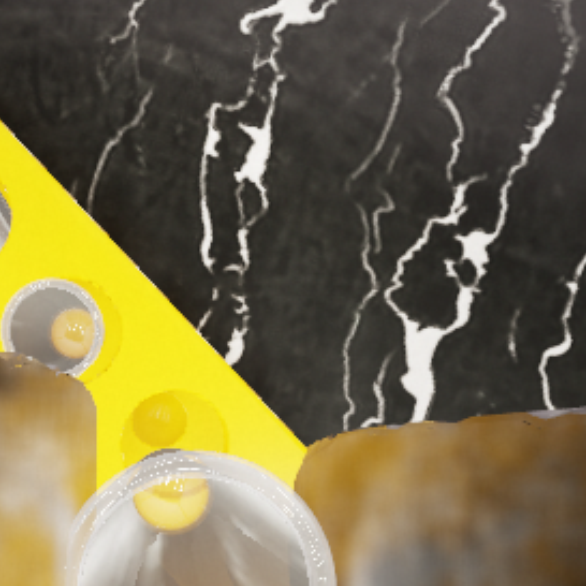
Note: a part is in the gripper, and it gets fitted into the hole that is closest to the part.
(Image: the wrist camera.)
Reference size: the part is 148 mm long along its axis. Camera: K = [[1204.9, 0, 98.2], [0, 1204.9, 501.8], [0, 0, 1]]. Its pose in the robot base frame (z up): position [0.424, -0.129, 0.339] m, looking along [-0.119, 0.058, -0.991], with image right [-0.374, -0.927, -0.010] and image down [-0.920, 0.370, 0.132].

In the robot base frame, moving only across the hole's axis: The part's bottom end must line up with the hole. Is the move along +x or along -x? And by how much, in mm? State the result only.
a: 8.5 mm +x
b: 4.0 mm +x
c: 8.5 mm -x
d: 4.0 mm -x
b
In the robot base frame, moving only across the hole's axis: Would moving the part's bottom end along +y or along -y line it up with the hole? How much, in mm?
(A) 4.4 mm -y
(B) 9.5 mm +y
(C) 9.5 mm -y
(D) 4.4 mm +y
A
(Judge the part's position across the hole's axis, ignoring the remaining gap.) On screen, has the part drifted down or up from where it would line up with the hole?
Down
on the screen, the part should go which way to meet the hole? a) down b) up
b
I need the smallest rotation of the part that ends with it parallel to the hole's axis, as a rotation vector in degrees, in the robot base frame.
[0, -5, 0]
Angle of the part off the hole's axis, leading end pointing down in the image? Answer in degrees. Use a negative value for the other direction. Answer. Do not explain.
5
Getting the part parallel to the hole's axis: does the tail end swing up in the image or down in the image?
Down
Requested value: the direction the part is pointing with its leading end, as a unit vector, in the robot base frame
[-0.09, -0.01, -1.00]
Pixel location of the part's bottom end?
[170, 490]
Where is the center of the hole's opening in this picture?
[174, 444]
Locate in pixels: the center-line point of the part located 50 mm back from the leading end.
[173, 504]
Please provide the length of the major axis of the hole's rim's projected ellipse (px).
108 px
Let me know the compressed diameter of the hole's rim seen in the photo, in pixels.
105 px
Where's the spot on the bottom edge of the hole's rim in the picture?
[174, 497]
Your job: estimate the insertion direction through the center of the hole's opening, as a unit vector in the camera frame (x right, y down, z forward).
[0.01, -0.13, 0.99]
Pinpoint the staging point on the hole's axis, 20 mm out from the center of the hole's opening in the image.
[180, 453]
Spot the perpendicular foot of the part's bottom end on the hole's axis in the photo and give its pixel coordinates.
[184, 460]
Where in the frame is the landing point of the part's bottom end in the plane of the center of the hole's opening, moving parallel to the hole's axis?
[161, 469]
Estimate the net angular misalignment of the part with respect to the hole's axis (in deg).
5°
